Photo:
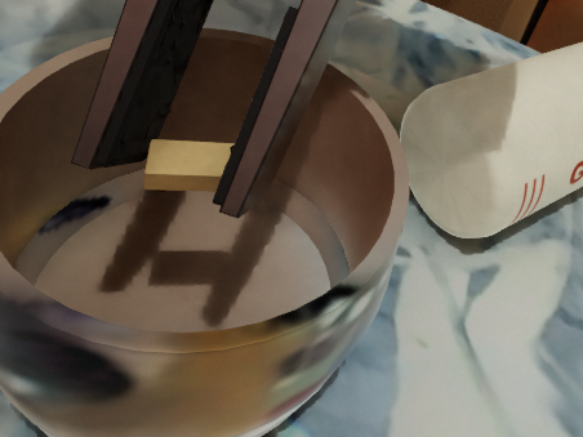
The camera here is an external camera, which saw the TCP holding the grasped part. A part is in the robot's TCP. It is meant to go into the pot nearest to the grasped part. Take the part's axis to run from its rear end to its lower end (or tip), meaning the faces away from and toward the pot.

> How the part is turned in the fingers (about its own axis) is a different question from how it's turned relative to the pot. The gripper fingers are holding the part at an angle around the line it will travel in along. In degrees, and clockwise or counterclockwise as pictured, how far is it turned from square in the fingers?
22 degrees, counterclockwise

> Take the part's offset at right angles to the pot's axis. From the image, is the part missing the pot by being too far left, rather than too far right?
Yes

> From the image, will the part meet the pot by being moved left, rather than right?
No

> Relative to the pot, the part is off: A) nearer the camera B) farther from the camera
A
